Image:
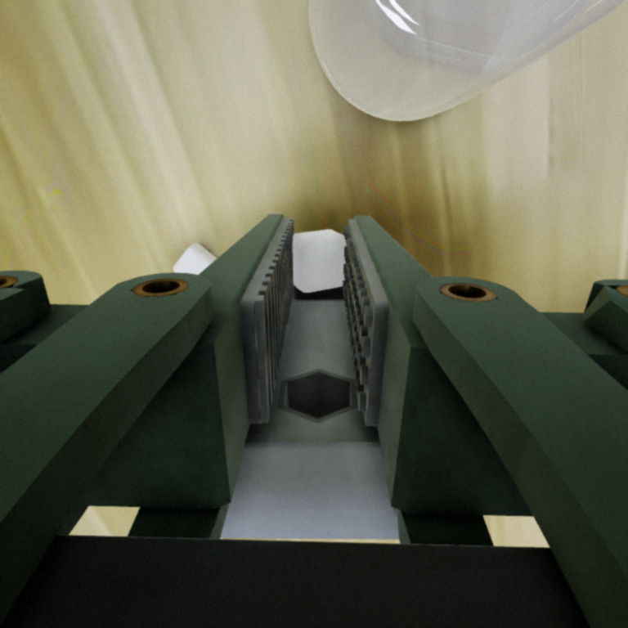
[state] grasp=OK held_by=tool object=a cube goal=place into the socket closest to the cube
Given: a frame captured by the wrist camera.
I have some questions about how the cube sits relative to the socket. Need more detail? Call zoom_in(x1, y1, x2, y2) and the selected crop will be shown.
zoom_in(260, 220, 370, 330)
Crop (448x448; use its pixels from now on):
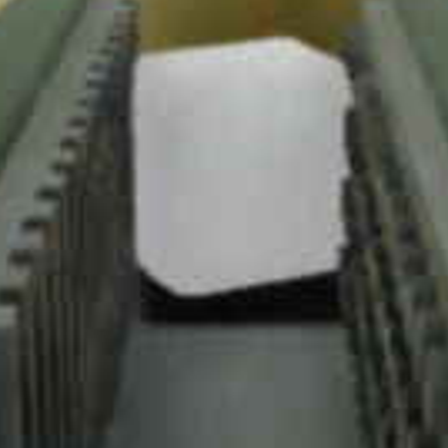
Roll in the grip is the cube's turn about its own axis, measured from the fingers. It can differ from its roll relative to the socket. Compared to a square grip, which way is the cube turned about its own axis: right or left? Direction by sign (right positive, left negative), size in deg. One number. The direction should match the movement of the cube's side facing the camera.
24
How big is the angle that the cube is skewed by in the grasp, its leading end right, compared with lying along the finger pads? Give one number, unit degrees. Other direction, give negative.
3
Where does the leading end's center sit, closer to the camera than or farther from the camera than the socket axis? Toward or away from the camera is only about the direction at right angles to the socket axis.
Closer
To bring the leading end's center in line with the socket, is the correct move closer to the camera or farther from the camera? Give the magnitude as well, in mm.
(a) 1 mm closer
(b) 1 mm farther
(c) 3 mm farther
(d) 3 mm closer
c
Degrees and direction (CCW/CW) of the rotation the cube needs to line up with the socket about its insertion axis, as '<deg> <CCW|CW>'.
24 CW
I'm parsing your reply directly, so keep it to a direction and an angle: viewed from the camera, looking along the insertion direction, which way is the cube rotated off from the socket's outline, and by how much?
counterclockwise 24°
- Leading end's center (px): [238, 265]
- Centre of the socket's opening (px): [248, 286]
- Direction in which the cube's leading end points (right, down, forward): [0.04, 0.91, 0.42]
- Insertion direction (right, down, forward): [0.02, 0.91, 0.42]
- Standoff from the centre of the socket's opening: 3 mm
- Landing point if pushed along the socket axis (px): [239, 302]
